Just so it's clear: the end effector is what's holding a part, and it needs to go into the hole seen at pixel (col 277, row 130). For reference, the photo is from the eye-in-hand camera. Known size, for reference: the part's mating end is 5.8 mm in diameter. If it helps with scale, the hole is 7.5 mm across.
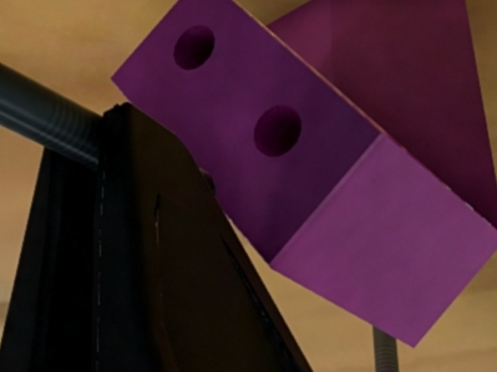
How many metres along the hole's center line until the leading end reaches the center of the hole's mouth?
0.0106 m
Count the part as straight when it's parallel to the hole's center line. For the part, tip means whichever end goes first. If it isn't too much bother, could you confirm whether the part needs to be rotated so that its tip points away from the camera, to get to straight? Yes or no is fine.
Yes
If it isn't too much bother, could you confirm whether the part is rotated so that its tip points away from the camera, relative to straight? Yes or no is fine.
No
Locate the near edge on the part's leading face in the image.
(214, 205)
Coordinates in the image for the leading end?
(200, 194)
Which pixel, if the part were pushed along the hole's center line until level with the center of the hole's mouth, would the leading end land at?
(243, 220)
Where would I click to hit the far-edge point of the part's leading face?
(186, 184)
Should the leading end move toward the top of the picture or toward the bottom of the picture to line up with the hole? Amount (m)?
up, 0.0125 m
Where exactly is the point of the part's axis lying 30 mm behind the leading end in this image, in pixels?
(39, 113)
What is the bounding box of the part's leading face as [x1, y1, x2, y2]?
[182, 172, 219, 217]
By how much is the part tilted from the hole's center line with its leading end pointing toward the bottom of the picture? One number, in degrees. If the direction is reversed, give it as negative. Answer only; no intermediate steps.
-3
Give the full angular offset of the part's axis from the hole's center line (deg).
3 degrees
